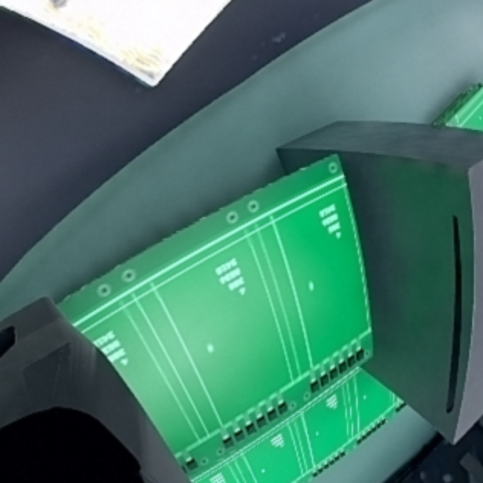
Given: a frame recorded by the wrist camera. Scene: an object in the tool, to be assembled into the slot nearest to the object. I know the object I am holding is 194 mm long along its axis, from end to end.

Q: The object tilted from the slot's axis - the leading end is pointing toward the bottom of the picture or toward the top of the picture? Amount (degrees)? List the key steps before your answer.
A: Leading end at (362, 267)
50 mm back along its center line: (250, 338)
If it were straight, that would be at (251, 342)
The difference has a component of 3.3 px toward the top of the picture
At about 3.24 px/mm, that's 3.3 / 3.24 = 1.0 mm
Its rear end leans asin(1.0 / 50) = 1° that way, so its leading end points toward the bottom of the picture
Answer: down, 1 deg

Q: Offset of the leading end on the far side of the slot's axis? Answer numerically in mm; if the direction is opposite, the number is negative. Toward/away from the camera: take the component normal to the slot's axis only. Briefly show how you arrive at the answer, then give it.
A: Leading end at (362, 267), slot at (456, 332)
Gap along the axis ≈ 11.0 mm
Pushed straight in, it lands at (381, 254)
Its miss has a component of 16.8 px to the far side
Scale that way ≈ 1.74 px/mm
Offset = 16.8 / 1.74 = 9.7 mm
Answer: 9.7

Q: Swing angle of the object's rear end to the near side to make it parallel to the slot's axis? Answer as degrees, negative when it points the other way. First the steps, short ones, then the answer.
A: If it were straight, the object would be seen about 55° from end-on
It's seen about 54° from end-on
Its rear end leans 55 - 54 = 1° to the near side, so its leading end points to the far side
Answer: -1
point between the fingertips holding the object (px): (106, 415)
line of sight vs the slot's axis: 49 deg
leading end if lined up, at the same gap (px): (438, 349)
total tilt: 2 deg
